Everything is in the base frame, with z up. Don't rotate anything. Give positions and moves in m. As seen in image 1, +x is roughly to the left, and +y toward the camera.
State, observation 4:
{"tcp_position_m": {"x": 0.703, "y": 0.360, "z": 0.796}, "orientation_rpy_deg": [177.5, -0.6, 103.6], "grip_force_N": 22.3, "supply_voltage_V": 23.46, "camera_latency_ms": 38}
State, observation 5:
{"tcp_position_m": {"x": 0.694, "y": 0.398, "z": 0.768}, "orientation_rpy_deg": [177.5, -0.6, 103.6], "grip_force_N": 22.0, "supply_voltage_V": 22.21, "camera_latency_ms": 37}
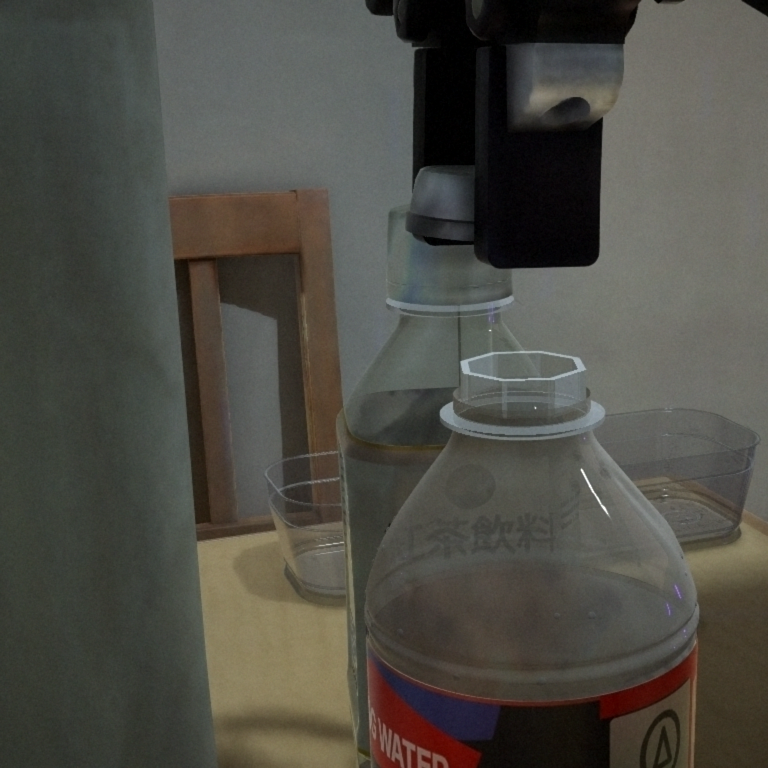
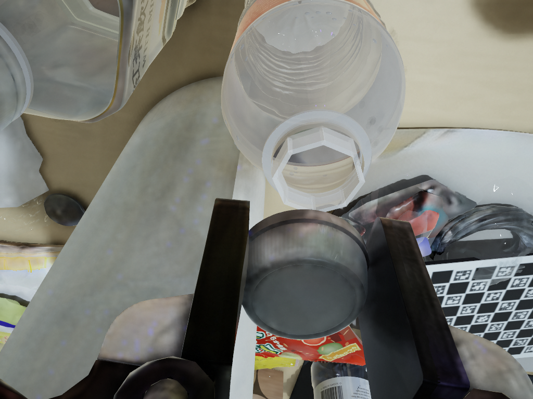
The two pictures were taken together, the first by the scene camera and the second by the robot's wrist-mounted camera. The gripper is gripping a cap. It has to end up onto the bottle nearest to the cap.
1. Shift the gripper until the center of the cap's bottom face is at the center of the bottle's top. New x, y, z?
{"x": 0.688, "y": 0.401, "z": 0.743}
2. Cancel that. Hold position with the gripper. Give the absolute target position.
{"x": 0.694, "y": 0.398, "z": 0.768}
